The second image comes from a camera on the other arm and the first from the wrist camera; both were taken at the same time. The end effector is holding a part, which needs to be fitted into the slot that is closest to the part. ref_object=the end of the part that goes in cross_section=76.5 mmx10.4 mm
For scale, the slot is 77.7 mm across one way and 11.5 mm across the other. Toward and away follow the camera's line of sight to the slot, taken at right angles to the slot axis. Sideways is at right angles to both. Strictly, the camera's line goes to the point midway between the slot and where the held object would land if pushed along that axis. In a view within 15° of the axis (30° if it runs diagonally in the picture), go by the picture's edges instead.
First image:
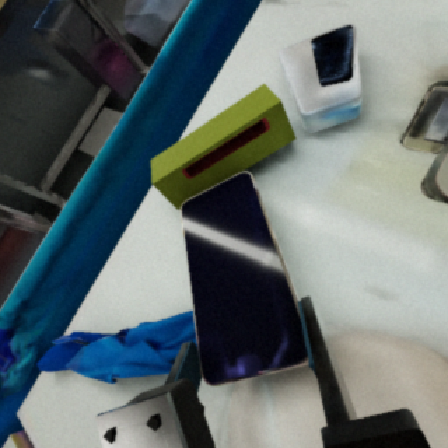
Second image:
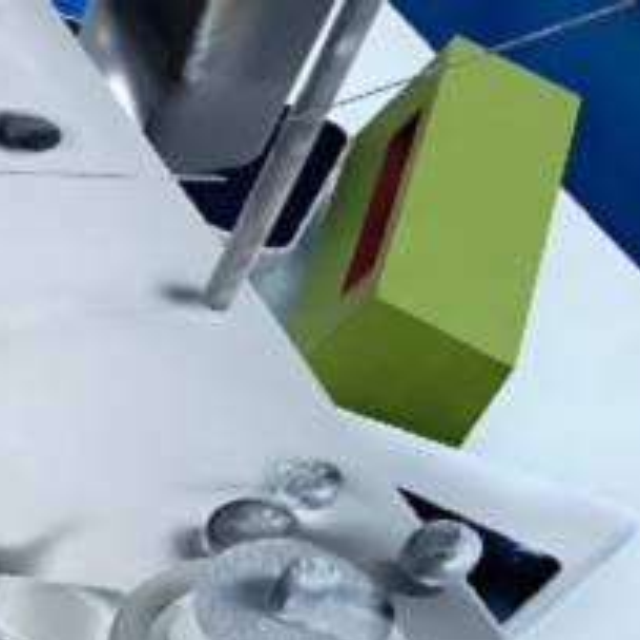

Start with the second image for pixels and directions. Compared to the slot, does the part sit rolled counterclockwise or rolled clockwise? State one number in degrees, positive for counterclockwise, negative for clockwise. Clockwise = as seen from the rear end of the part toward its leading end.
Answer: 0
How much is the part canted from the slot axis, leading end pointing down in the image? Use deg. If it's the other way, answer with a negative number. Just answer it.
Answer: -4
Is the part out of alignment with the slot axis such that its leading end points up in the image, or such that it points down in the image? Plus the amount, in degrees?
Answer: Up, 4°
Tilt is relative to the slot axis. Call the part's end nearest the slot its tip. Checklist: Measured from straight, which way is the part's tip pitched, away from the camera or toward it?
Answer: The tip is pitched 10° toward the camera.
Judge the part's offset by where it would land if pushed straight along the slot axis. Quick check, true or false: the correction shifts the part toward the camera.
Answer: True
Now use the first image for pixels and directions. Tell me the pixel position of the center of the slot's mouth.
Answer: [224, 150]
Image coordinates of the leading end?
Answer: [214, 188]
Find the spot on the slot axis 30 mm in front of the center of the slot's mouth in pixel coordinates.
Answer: [233, 168]
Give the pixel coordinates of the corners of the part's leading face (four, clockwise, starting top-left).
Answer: [182, 201], [244, 169], [248, 175], [188, 206]
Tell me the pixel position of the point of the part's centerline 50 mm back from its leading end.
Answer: [225, 232]
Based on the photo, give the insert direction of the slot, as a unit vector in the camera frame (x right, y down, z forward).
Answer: [-0.18, -0.68, 0.71]
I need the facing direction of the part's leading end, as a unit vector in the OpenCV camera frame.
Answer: [-0.16, -0.81, 0.57]
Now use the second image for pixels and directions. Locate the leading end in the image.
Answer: [316, 207]
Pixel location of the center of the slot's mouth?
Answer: [382, 200]
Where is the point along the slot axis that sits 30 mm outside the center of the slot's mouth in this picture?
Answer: [290, 153]
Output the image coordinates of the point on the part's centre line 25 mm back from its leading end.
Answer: [239, 175]
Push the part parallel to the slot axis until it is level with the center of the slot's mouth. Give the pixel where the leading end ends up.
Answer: [329, 213]
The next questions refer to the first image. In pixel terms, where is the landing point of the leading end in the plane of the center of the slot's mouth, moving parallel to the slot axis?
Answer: [213, 185]
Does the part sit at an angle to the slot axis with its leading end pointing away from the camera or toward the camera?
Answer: Toward
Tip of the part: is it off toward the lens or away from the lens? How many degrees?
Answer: Toward the lens, 10°
